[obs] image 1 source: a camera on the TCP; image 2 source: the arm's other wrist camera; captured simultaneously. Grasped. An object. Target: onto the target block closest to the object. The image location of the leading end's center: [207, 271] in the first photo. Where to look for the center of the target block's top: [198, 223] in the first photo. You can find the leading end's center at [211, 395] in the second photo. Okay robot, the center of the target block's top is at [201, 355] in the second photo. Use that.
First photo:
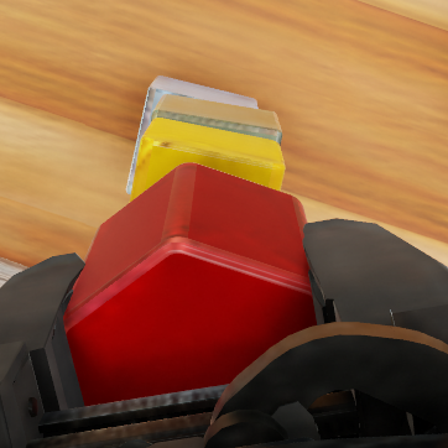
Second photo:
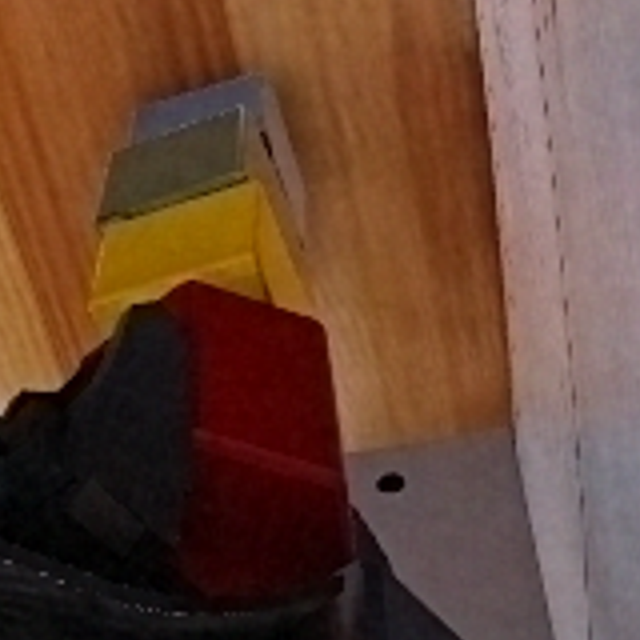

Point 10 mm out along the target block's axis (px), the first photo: [196, 237]
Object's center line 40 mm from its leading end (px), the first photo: [201, 378]
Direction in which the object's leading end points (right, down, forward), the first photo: [0.03, -0.32, 0.95]
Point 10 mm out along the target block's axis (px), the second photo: [198, 389]
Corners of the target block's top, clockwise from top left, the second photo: [85, 311], [258, 259], [313, 397], [149, 442]
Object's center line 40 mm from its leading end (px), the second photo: [213, 559]
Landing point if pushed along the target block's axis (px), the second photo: [216, 334]
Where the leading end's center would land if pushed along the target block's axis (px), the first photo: [210, 243]
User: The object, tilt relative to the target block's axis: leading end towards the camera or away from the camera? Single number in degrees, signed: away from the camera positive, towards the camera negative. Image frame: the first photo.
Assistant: -3
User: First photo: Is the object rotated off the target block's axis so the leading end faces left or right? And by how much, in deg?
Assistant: Left, 1 degree
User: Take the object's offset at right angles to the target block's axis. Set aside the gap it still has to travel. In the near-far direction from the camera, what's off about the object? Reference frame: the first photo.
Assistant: It's too far from the camera.
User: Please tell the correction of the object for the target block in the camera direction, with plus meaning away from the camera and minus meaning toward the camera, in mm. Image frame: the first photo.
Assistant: -3.9 mm
